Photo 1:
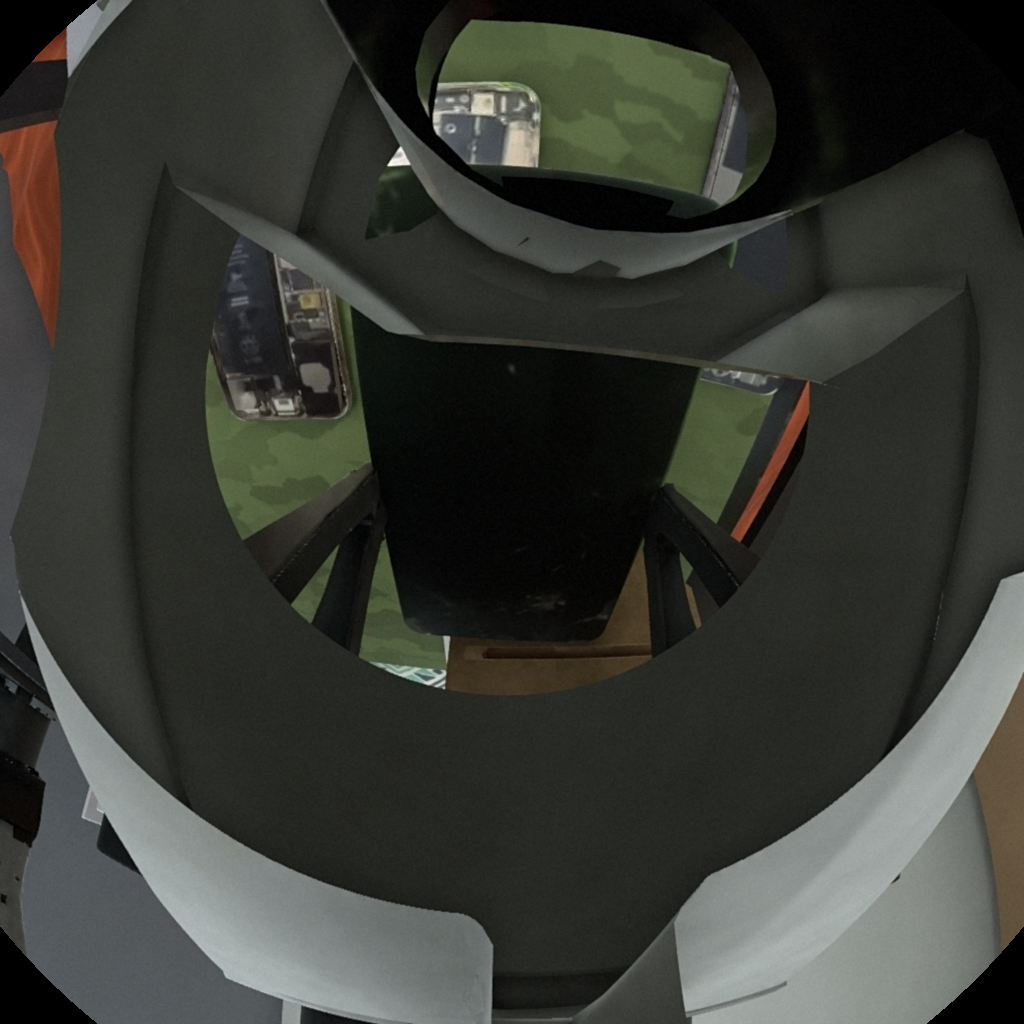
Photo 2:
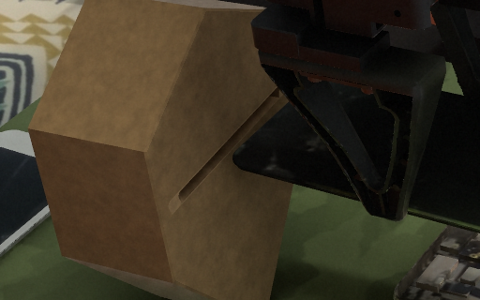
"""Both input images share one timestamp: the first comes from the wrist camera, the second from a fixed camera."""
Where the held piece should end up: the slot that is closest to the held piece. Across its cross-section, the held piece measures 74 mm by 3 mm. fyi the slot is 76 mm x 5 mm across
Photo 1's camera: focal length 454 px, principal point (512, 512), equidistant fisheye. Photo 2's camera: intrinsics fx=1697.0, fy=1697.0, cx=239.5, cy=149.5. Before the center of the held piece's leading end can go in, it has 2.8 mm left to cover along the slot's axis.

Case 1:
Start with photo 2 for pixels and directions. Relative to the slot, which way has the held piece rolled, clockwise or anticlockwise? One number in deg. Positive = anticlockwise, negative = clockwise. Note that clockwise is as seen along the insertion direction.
0
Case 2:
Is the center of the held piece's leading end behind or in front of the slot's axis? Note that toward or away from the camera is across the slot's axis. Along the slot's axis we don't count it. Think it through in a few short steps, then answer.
Photo 2: leading end at (277, 114), slot at (231, 142)
Photo 1: leading end at (503, 637), slot at (582, 652)
Let g be the gap along the axis, d the offset away from photo 2's camera, and s the offset downward in photo 2
s ≈ -14.2 mm
In photo 2 it looks 15.7 mm out along the axis: 0.87 g + 0.5 d + 0.01 s = 15.7
In photo 1 it looks -30.3 mm across the axis (right is positive): -0.92 d + 0.38 s = -30.3
Solving: g = 2.7 mm, d = 27.1 mm
So: Behind
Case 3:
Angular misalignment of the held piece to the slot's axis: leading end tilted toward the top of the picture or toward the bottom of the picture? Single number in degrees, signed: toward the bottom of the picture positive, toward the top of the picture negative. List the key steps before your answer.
Leading end at (277, 114)
50 mm back along its center line: (386, 140)
If it were straight, that would be at (392, 134)
The difference has a component of 6.6 px toward the bottom of the picture
At about 2.65 px/mm, that's 6.6 / 2.65 = 2.5 mm
Its tail end leans asin(2.5 / 50) = 3° that way, so its leading end points toward the top of the picture
So: -3
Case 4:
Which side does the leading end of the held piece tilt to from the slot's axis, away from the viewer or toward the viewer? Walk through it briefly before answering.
If it were straight, the held piece would be seen about 62° from end-on
It's seen about 58° from end-on
Its tail end leans 62 - 58 = 4° toward the viewer, so its leading end points away from the viewer
So: Away
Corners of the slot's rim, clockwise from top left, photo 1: (483, 647), (676, 642), (678, 653), (482, 658)
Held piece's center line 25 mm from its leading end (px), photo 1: (507, 601)
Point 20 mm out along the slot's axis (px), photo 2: (276, 151)
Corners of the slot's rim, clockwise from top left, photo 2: (278, 86), (279, 96), (180, 204), (177, 193)
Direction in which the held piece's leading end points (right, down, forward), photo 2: [-0.81, -0.21, 0.55]
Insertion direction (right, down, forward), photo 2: [-0.85, -0.17, 0.49]
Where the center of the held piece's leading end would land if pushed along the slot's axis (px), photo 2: (271, 113)
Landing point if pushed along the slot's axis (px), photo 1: (503, 641)
